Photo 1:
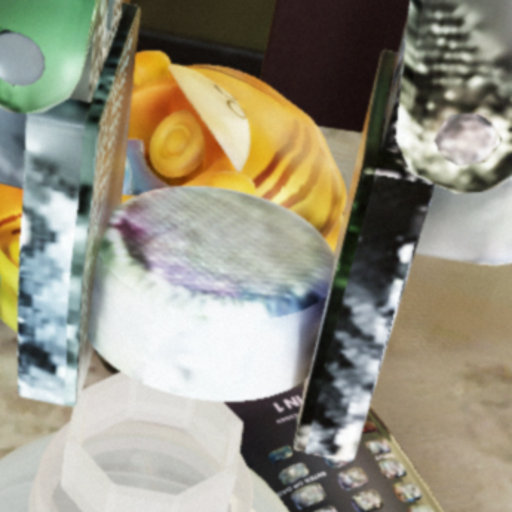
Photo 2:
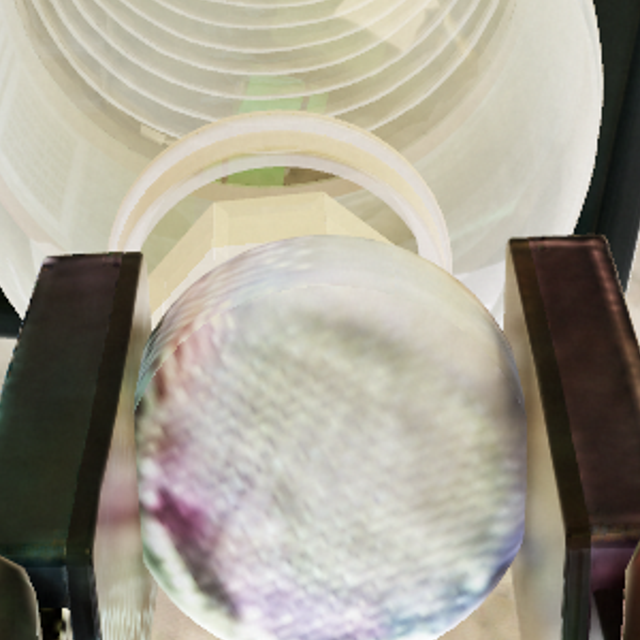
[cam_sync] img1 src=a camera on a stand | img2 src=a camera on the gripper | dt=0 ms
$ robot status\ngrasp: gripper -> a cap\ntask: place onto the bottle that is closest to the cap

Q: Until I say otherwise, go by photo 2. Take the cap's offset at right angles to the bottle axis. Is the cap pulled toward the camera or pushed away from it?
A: pulled
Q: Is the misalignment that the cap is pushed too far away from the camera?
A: No
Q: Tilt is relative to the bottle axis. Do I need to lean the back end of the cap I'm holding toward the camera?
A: No.
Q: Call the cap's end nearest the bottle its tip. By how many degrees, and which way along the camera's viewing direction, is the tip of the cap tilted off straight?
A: 11° away from the camera
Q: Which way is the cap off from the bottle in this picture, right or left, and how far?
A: Right, 3 mm
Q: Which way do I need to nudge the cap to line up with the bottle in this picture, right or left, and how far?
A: Left, 3 mm
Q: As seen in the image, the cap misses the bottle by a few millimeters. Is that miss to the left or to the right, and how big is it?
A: To the right, 3 mm
